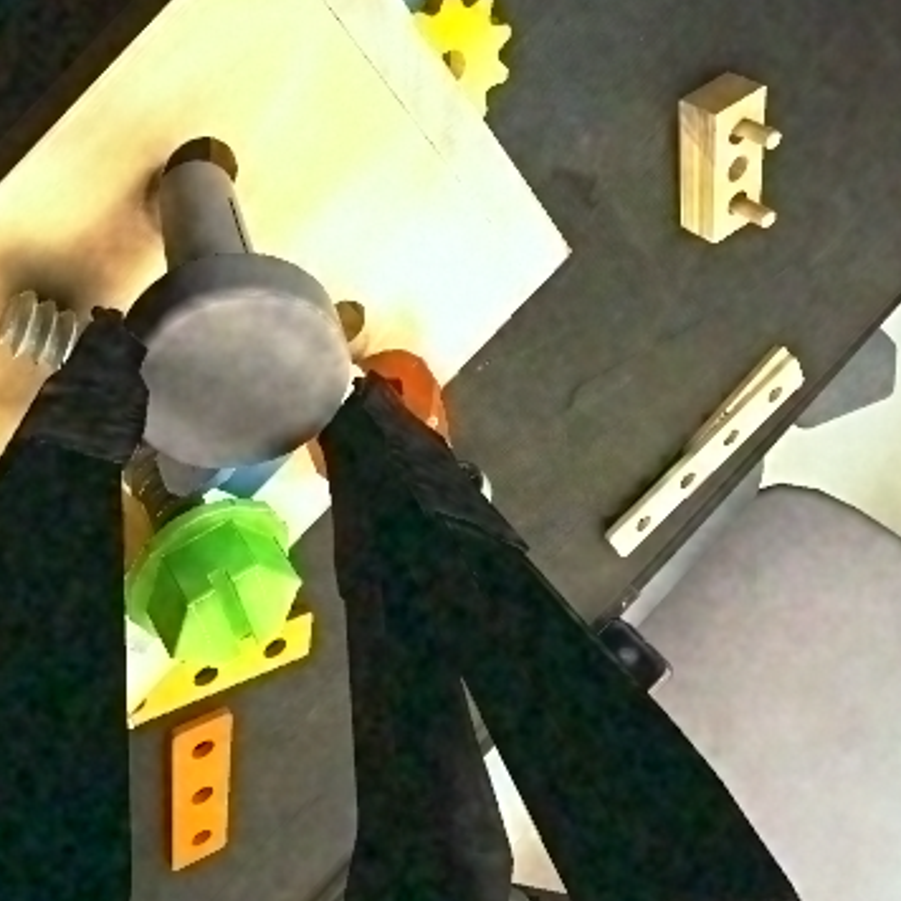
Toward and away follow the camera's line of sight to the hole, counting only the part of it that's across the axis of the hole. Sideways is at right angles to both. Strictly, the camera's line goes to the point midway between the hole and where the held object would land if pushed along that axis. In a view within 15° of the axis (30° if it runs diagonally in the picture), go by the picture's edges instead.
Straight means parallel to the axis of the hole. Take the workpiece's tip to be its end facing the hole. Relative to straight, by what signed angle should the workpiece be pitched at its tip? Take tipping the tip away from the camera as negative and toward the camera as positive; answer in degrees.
+9°

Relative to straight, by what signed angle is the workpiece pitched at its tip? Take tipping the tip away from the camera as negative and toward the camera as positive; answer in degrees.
-9°

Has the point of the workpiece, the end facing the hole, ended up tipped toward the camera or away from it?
Away from it

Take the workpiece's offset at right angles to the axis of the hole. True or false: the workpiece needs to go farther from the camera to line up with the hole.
True

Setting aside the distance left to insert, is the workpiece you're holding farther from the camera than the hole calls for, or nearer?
Nearer

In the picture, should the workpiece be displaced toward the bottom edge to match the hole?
No

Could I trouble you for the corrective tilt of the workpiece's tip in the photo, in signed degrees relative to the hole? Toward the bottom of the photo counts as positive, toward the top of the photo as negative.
+16°

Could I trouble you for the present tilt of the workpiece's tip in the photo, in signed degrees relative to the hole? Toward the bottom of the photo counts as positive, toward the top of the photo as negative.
-16°
